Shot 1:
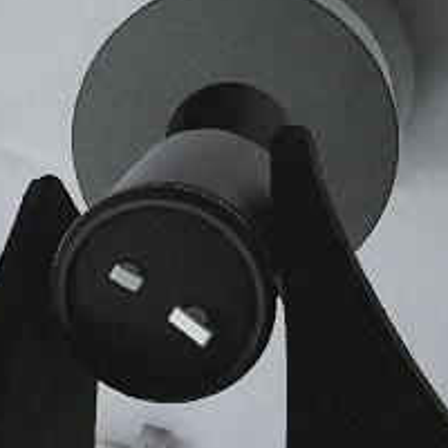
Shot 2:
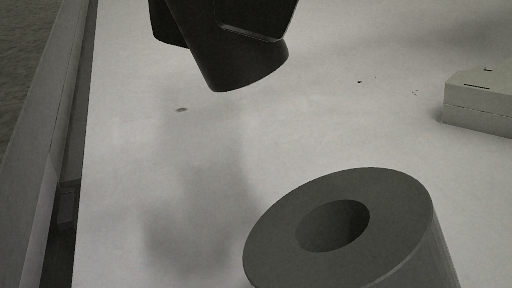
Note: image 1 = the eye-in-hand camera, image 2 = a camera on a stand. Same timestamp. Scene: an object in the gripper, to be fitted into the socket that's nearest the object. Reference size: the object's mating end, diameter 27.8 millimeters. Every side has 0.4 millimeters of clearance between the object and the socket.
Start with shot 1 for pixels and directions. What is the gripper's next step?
Shift the object 4 mm to the left and 2 mm toward the bottom of the picture. Then guide it straight in.
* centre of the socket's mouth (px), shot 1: (229, 147)
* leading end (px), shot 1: (209, 211)
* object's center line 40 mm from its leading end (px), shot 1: (165, 290)
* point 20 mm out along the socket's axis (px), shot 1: (217, 167)
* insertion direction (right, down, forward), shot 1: [0.22, -0.26, 0.94]
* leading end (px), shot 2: (250, 72)
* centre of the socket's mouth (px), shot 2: (331, 224)
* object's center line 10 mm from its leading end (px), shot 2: (237, 43)
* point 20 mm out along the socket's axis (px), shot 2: (311, 180)
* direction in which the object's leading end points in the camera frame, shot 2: [0.40, 0.82, 0.41]
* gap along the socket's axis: 63 mm
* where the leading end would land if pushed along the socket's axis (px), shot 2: (320, 224)
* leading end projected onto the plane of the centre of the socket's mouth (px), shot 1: (249, 138)
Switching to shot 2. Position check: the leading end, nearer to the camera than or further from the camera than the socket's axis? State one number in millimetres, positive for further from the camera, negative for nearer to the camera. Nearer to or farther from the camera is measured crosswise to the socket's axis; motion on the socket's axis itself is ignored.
3
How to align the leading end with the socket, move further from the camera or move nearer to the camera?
nearer
